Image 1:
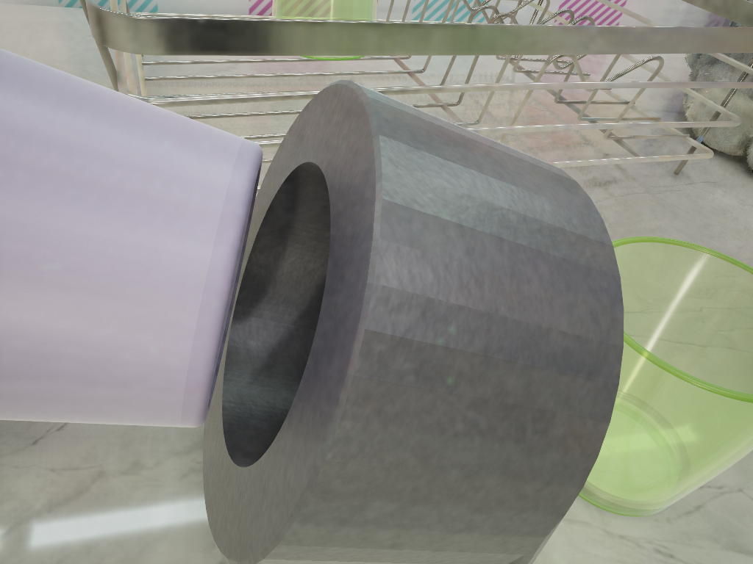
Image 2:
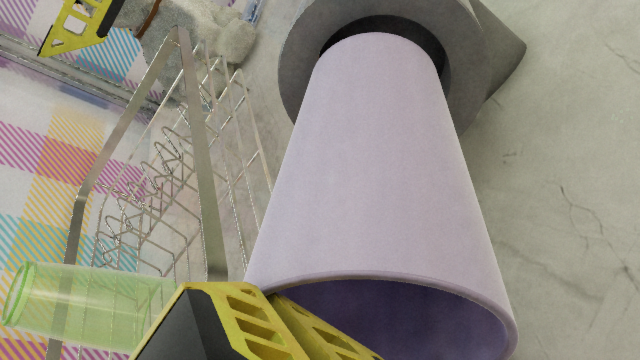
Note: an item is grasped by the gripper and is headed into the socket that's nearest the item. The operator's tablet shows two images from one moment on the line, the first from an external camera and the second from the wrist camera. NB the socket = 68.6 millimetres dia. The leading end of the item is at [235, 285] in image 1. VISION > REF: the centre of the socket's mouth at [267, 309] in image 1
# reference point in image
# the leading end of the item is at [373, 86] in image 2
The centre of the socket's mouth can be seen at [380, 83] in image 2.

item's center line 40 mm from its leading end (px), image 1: [35, 244]
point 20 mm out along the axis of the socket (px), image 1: [176, 289]
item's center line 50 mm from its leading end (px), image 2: [372, 161]

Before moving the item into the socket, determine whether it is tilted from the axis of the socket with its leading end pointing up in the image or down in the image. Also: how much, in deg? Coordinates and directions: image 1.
up, 1°

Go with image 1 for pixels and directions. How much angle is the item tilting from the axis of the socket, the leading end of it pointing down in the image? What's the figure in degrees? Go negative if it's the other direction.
-1

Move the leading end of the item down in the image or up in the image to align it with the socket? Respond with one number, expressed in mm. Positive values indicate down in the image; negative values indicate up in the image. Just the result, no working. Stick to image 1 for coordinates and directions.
+3.6

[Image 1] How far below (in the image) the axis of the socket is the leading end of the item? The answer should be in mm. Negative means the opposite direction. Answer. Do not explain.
-3.6

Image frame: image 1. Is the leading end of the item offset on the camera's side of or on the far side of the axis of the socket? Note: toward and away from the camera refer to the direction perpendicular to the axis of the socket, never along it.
camera's side
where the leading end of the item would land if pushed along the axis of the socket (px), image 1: [274, 294]
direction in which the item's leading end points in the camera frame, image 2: [0.08, -0.76, 0.65]
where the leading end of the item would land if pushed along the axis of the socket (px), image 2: [373, 78]
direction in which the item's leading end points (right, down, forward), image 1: [0.96, 0.20, 0.21]
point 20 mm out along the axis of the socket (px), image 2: [380, 101]
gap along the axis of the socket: 8.8 mm

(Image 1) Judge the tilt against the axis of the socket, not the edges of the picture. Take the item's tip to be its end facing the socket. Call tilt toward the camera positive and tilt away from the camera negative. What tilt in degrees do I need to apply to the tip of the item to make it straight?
-13°

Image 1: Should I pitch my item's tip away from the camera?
Yes.
